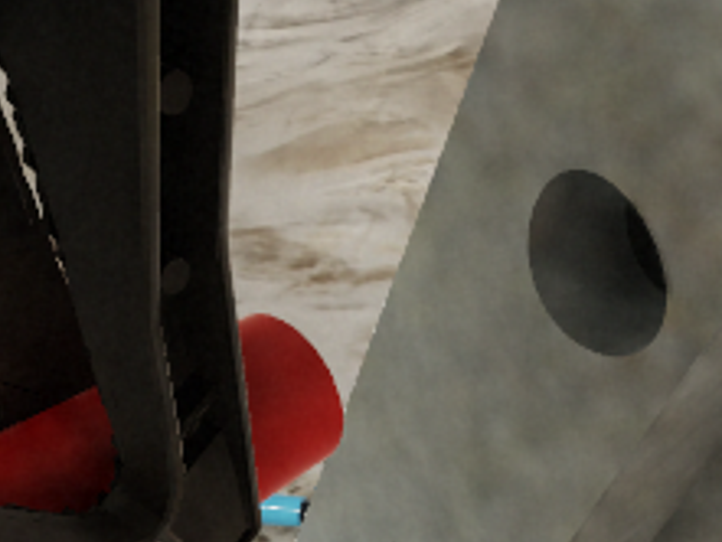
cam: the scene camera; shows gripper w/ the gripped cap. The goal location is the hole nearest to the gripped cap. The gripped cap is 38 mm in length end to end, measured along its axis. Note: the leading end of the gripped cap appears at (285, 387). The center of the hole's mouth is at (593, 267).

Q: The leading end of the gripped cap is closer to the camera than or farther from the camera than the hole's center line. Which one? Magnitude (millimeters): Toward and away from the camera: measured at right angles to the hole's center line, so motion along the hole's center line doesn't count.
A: farther, 3 mm

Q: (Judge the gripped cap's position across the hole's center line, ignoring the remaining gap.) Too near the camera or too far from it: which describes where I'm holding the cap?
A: Too far from it.

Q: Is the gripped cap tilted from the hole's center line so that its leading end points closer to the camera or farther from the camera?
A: farther

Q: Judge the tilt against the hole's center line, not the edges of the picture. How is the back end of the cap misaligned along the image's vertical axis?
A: Tilted down

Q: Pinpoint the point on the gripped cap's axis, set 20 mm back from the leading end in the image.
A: (119, 484)

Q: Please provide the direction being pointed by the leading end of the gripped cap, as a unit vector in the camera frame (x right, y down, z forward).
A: [0.64, -0.44, 0.63]

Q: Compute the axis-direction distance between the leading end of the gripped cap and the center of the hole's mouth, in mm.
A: 38 mm

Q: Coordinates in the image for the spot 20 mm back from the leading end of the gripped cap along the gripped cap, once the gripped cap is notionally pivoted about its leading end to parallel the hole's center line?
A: (96, 466)

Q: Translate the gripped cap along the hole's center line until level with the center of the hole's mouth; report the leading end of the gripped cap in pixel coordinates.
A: (571, 269)
